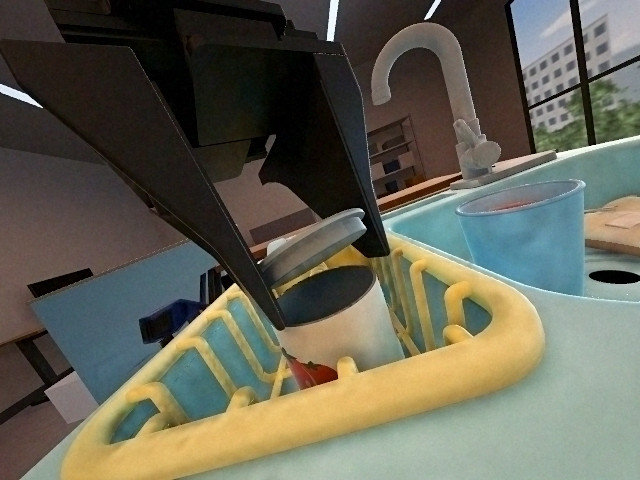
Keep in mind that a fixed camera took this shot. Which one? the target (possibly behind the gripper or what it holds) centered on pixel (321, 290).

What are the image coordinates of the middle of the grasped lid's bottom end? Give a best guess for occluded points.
(319, 260)

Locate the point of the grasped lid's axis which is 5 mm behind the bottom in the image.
(312, 249)

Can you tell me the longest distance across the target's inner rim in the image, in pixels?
109

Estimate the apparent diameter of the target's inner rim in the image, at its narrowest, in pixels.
45

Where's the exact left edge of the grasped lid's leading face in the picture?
(270, 290)

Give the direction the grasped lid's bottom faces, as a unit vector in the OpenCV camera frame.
[0.52, 0.84, -0.17]

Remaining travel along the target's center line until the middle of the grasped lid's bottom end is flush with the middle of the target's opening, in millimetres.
12.4 mm

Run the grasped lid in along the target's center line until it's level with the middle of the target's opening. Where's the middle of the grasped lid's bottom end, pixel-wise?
(330, 290)

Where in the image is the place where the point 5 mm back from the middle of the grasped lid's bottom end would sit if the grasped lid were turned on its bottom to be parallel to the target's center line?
(314, 248)

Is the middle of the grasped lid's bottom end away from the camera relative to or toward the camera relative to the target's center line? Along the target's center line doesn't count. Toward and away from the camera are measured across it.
Toward

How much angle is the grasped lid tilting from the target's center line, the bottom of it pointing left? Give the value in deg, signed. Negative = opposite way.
-9.4

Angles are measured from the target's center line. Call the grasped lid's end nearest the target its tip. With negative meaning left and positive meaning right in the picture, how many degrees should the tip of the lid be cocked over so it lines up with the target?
-9.4°

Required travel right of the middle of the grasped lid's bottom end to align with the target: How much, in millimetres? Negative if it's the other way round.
-3.4

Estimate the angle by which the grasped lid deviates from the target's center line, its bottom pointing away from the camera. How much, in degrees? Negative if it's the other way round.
-19.9

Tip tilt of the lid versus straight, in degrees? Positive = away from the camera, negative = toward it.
-19.9°
